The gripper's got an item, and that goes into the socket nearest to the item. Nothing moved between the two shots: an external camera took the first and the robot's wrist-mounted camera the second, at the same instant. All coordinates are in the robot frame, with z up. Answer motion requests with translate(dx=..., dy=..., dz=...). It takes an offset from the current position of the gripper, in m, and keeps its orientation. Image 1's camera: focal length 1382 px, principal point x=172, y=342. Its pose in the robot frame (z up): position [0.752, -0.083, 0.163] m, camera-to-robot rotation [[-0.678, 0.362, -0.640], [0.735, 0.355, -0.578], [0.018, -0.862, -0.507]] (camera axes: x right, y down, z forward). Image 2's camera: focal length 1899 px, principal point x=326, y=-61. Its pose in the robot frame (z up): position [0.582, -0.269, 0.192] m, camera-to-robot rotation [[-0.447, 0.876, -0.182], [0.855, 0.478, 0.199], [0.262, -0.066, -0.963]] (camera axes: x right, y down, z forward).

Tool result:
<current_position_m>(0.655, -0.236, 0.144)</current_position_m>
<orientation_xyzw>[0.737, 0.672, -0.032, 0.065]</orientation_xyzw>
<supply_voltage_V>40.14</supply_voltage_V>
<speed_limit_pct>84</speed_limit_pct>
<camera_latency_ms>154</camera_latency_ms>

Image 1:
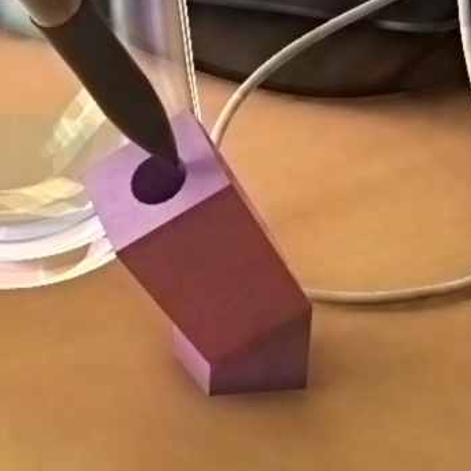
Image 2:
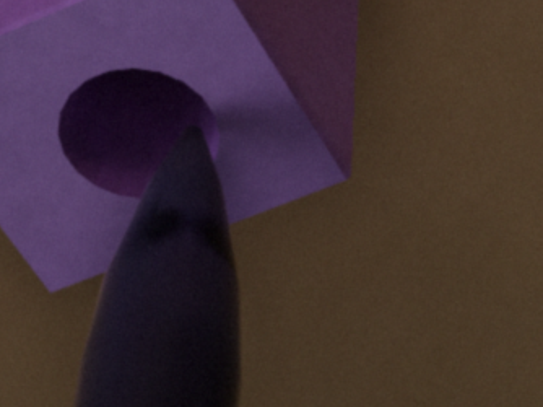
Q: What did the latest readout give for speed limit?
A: 84%
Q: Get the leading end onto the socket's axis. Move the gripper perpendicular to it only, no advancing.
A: translate(dx=0.003, dy=-0.003, dz=-0.002)
